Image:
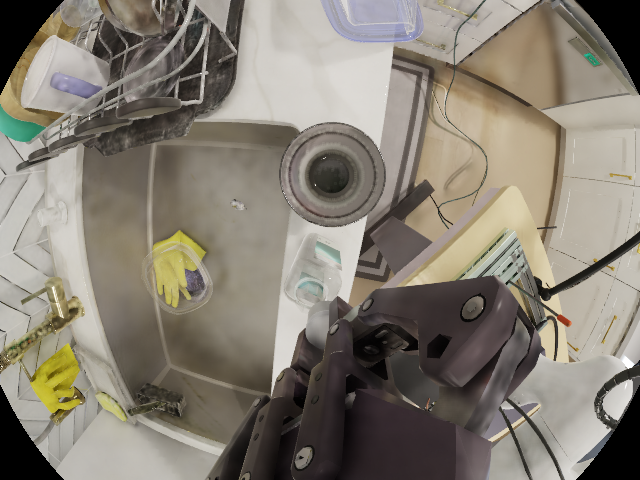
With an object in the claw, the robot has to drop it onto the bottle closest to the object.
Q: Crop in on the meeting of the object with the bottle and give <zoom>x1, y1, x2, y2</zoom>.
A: <zoom>250, 250, 360, 360</zoom>
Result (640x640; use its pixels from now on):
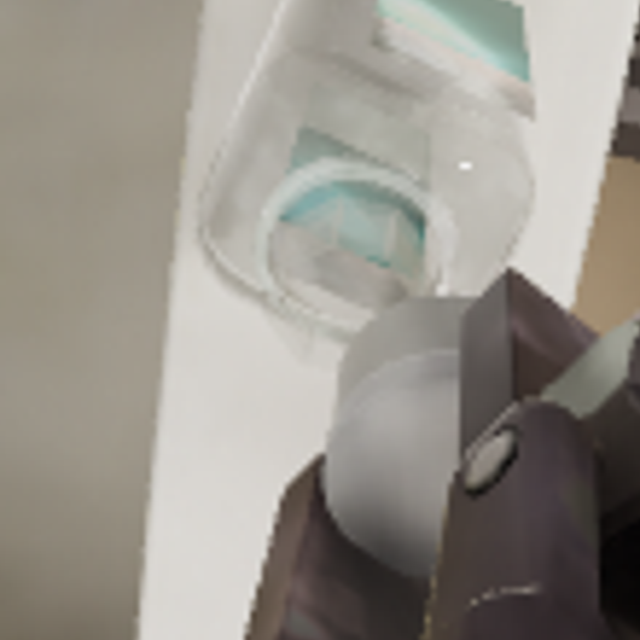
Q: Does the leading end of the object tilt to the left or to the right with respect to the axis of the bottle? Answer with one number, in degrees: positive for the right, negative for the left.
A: -1
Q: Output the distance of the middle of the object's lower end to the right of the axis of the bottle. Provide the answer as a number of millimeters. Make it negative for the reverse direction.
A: 12
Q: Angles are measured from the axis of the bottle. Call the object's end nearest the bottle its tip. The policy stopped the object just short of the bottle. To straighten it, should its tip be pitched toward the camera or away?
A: Its tip should be pitched toward the camera.
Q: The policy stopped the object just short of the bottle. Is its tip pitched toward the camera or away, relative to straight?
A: Its tip is pitched away from the camera.
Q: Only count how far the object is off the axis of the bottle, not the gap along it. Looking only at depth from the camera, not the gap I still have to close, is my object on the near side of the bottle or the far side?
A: It's on the far side.
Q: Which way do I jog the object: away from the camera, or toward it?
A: toward
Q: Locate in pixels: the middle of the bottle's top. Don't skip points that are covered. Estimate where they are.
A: (345, 309)
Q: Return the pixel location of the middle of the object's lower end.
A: (446, 390)
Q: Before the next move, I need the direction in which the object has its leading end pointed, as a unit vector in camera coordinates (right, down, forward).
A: [0.02, -0.18, 0.98]
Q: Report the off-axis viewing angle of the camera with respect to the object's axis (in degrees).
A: 29°
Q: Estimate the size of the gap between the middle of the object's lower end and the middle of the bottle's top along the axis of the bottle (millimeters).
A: 9 mm
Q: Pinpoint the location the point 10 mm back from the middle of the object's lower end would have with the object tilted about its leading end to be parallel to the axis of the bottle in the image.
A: (444, 444)
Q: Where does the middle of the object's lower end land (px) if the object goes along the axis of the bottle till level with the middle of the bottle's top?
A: (447, 347)
